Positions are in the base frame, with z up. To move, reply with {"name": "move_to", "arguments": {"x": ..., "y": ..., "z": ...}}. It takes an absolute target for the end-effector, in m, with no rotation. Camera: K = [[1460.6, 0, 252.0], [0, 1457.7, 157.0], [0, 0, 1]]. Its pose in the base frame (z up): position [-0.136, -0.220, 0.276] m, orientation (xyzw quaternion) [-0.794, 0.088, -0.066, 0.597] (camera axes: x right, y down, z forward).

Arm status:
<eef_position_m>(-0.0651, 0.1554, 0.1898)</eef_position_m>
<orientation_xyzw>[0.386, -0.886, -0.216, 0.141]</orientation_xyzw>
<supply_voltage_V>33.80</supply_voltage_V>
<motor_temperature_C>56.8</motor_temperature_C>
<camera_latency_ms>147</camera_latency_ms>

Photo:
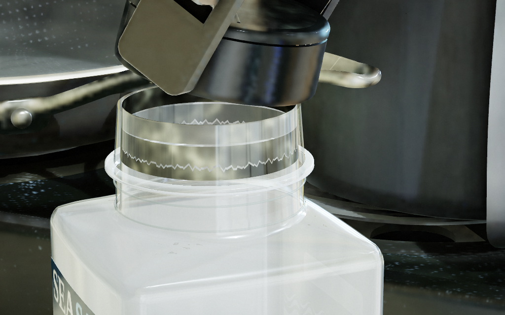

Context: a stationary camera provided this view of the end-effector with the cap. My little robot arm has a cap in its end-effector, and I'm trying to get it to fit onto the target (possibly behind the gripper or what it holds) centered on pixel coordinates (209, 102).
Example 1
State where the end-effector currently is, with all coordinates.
(-0.0651, 0.1554, 0.1898)

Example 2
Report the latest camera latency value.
147 ms

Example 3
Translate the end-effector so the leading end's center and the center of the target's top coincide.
{"name": "move_to", "arguments": {"x": -0.0680, "y": 0.1493, "z": 0.1829}}

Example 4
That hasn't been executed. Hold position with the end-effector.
{"name": "move_to", "arguments": {"x": -0.0651, "y": 0.1554, "z": 0.1898}}
